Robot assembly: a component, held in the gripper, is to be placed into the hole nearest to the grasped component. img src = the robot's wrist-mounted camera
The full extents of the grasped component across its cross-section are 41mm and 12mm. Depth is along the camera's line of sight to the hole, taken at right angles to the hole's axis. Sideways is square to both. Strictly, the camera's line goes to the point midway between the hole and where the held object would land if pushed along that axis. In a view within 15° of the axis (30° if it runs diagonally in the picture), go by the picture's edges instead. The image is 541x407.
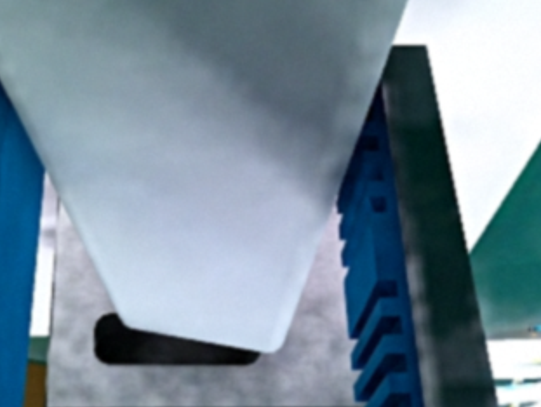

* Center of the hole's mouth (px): (178, 339)
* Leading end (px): (203, 316)
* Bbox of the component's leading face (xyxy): [115, 278, 289, 355]
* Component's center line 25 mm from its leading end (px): (201, 289)
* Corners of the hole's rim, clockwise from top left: (94, 312), (260, 315), (262, 365), (92, 364)
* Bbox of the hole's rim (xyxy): [92, 312, 262, 365]
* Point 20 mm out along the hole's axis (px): (187, 317)
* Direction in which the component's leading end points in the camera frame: [-0.04, 0.35, 0.93]
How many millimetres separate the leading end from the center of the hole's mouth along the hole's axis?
Hard to tell from nearly end-on: roughly 3 to 24 mm. A look from the side would help.
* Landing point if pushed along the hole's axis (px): (199, 325)
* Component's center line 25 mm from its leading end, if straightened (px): (217, 285)
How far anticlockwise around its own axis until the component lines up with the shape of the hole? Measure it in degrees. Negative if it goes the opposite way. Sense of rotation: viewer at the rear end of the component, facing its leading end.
11.7
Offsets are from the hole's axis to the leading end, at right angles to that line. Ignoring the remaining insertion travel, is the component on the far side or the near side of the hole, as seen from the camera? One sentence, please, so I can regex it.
It is on the far side.
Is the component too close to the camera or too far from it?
Too far
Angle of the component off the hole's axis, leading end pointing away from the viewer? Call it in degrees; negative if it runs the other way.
5.1
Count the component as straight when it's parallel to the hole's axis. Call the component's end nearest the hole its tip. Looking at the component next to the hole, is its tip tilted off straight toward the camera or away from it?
Its tip is tilted off away from the camera.
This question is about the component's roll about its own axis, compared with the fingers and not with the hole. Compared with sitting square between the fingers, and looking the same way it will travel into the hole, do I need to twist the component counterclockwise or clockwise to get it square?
counterclockwise
